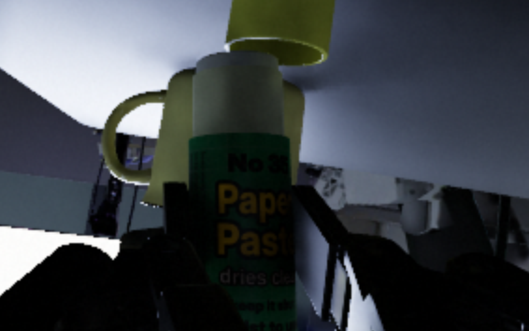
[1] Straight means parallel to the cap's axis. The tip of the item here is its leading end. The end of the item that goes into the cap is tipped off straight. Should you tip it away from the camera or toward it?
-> toward
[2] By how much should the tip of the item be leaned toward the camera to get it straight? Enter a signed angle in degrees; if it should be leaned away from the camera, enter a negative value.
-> 1.9°
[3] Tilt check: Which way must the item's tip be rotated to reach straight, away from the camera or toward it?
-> The tip must be rotated 1.9° toward the camera.
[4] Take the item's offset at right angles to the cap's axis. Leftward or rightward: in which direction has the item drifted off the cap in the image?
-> Leftward
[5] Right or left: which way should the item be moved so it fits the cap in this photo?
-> right
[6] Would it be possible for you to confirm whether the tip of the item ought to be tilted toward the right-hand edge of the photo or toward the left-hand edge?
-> It ought to be tilted toward the right-hand edge.
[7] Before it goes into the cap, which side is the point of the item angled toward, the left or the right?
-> It's angled toward the left.
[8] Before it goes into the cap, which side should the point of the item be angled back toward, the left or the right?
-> It should be angled back toward the right.
